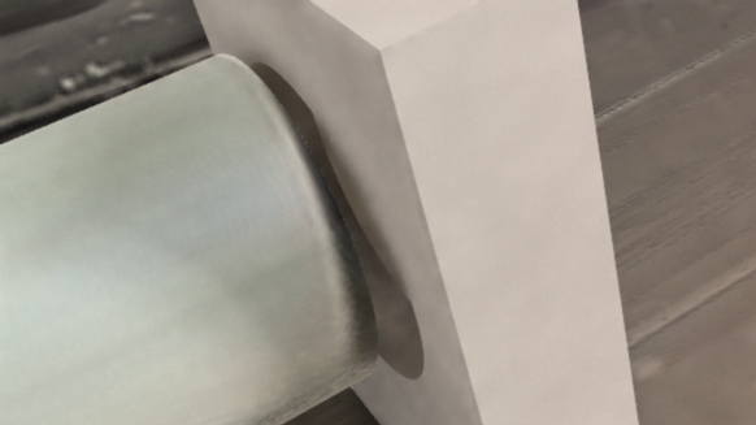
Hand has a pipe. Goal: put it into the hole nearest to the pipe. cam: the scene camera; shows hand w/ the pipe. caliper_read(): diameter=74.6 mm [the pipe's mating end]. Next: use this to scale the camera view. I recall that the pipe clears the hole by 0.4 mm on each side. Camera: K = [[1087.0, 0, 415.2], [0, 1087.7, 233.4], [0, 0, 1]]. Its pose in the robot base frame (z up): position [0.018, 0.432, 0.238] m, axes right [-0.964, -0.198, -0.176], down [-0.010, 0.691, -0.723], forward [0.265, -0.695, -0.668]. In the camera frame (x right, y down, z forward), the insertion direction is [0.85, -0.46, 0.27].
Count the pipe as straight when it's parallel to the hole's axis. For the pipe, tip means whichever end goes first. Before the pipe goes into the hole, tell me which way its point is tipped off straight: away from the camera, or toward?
Away
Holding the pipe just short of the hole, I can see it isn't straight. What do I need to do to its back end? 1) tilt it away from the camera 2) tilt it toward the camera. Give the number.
1
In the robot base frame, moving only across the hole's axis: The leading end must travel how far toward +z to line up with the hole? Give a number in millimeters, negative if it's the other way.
-3.2
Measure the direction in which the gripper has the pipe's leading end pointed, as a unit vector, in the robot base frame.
[-0.70, -0.71, -0.08]
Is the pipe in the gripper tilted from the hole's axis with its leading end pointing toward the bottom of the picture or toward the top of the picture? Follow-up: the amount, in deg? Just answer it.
Down, 1 deg
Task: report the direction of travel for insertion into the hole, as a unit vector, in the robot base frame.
[-0.74, -0.67, 0.00]
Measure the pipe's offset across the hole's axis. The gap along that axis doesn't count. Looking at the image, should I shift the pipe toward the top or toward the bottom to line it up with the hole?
Shift it toward the bottom of the image.
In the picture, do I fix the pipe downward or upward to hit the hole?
Fix it downward in the picture.
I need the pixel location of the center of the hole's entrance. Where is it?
[330, 224]
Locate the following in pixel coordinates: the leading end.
[290, 218]
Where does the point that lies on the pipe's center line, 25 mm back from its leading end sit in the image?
[183, 269]
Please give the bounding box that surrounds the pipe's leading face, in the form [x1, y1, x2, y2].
[208, 53, 384, 373]
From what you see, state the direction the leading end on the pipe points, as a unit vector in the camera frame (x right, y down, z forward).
[0.83, -0.43, 0.36]
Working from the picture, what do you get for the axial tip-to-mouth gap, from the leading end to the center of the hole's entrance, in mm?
6.9 mm
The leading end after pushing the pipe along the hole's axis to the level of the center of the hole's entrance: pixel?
[319, 203]
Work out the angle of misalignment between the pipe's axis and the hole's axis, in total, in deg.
5 deg
